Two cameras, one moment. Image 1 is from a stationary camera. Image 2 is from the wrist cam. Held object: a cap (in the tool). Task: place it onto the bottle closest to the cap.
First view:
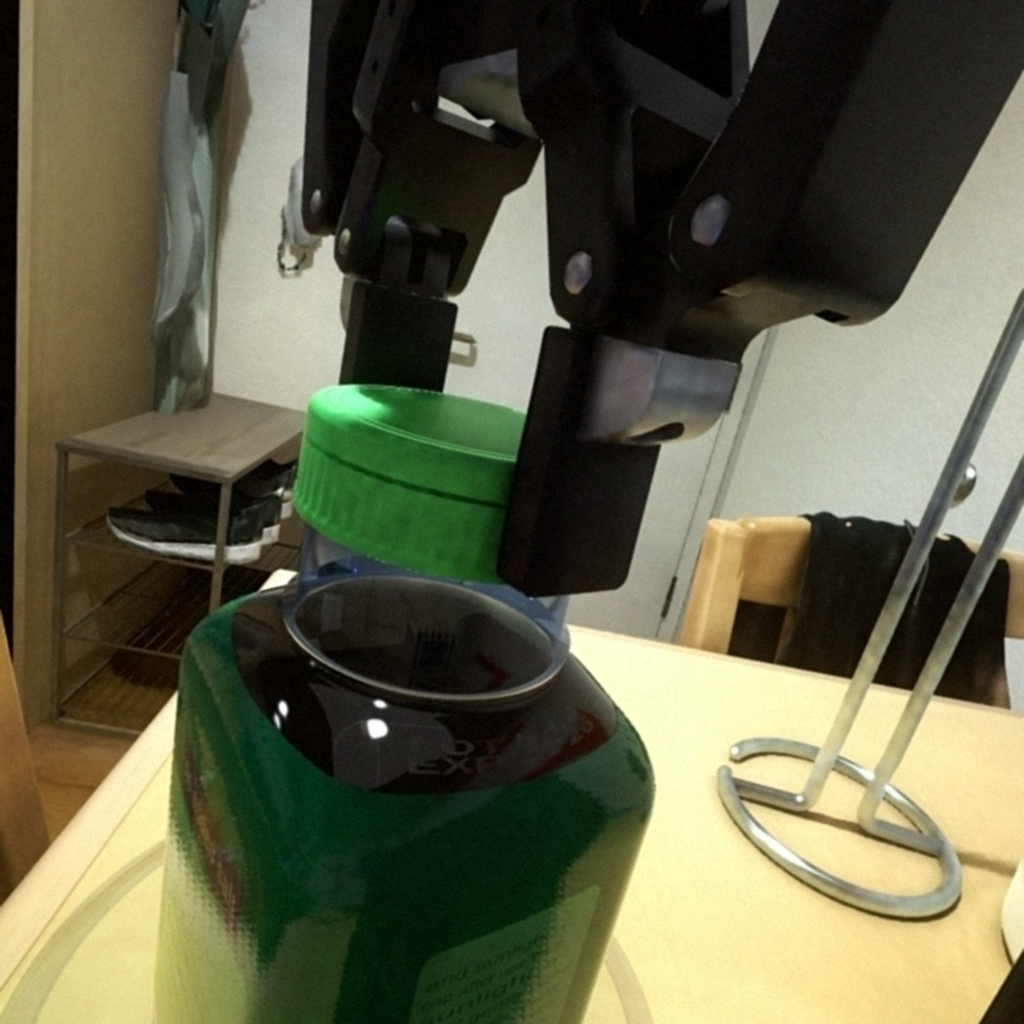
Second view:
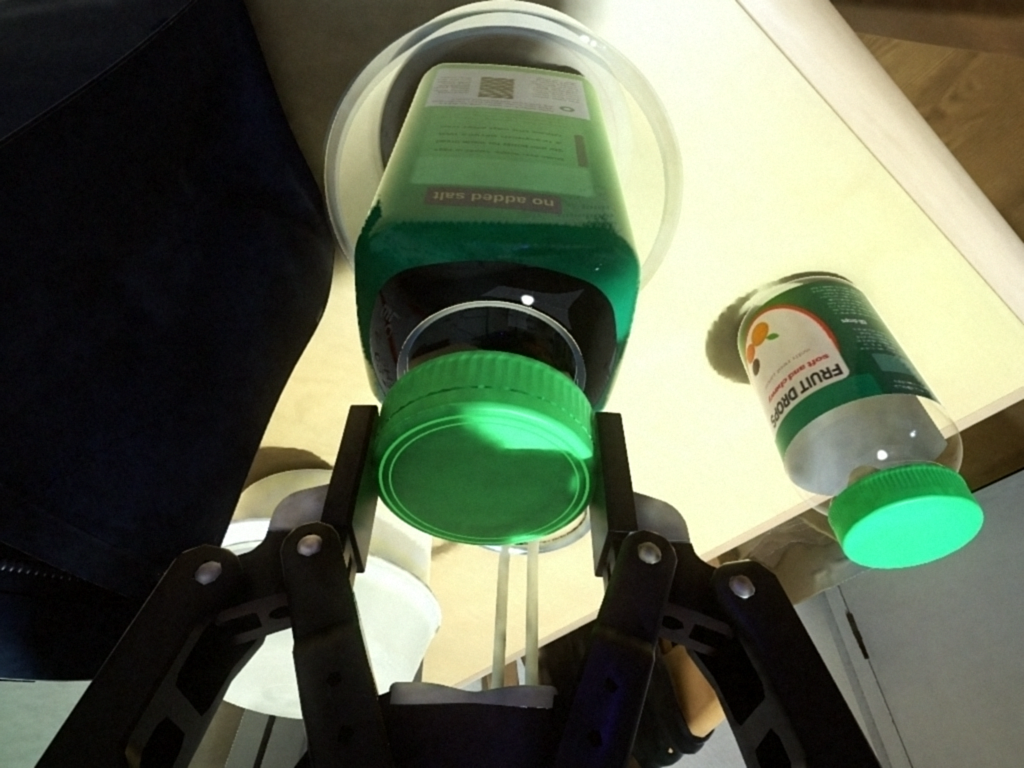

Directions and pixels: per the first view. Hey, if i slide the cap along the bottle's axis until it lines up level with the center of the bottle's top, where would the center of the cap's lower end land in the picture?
[436, 606]

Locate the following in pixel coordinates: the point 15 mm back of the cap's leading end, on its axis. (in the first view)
[470, 440]

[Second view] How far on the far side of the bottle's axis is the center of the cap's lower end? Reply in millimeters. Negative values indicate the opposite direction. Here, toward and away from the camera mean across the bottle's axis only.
+1.0

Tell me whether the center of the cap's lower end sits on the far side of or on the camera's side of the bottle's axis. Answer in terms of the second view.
far side

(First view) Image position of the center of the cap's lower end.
[454, 517]

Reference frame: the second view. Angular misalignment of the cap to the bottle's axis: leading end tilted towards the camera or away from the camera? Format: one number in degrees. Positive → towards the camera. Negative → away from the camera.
0

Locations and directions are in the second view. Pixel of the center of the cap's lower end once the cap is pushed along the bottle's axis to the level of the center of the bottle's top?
[490, 385]

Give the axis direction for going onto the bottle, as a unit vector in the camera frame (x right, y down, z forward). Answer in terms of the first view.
[-0.21, 0.93, 0.29]

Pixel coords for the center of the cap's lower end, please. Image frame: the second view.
[487, 431]

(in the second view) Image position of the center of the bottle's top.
[491, 382]

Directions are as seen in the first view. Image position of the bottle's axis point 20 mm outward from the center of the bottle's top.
[451, 510]

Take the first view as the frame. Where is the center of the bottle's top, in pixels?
[431, 606]

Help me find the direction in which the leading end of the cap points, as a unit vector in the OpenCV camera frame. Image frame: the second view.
[0.02, -0.69, 0.73]
